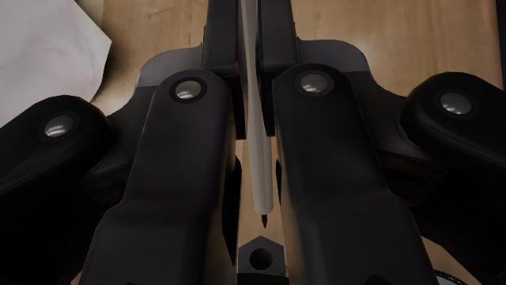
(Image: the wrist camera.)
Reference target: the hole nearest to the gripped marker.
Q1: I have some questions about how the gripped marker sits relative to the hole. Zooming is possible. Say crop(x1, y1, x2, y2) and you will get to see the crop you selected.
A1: crop(230, 165, 350, 285)
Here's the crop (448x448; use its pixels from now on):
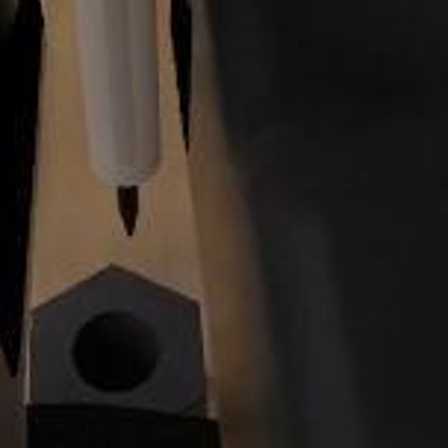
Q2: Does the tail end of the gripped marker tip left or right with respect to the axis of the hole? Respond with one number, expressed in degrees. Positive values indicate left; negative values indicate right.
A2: -1
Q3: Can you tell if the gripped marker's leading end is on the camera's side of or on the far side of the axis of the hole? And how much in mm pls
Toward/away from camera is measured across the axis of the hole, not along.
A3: 2.2 mm to the camera's side
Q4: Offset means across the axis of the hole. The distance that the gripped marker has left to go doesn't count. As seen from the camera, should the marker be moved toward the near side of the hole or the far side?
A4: far
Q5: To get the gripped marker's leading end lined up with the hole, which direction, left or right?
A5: left
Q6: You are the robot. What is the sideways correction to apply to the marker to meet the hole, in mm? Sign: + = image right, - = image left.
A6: -3.7 mm
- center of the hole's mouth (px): x=115, y=350
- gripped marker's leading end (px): x=130, y=234
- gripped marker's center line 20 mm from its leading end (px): x=124, y=135
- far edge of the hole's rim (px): x=111, y=310
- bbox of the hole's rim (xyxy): [71, 310, 159, 393]
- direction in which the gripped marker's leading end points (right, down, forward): [0.06, 0.73, 0.68]
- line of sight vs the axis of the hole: 28°
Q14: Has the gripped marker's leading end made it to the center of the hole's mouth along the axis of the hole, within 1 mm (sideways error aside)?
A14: no
